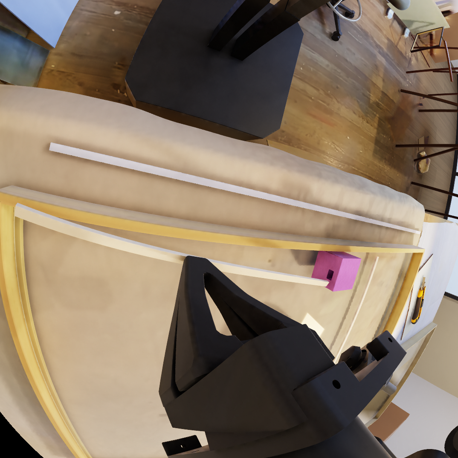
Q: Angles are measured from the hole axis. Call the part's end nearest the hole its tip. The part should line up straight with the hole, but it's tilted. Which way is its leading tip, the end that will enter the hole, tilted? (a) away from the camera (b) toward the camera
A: a

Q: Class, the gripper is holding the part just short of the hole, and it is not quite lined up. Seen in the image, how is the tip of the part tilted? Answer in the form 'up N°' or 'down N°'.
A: down 5°

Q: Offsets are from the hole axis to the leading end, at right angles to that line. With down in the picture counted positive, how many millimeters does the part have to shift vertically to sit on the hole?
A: -8.9 mm

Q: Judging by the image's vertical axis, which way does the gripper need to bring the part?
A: Up
